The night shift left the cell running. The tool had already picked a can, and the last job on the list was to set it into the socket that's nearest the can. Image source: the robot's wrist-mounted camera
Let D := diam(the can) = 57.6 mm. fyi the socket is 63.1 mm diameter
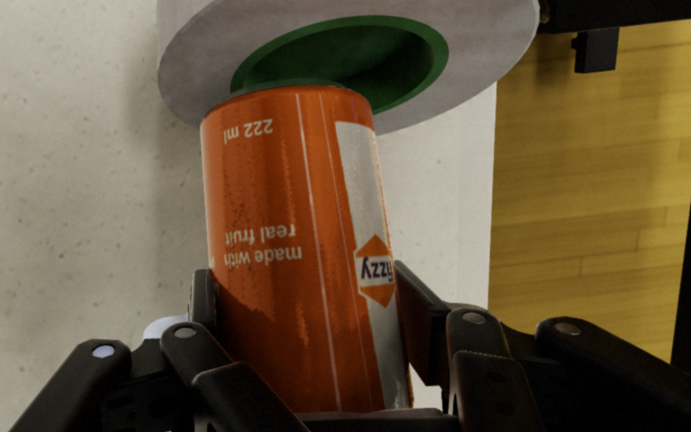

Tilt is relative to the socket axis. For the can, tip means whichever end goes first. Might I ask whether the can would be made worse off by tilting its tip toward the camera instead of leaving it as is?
Yes

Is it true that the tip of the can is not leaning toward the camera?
No

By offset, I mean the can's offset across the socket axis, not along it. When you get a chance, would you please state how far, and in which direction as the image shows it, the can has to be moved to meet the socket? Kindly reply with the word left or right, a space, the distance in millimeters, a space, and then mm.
right 18.6 mm
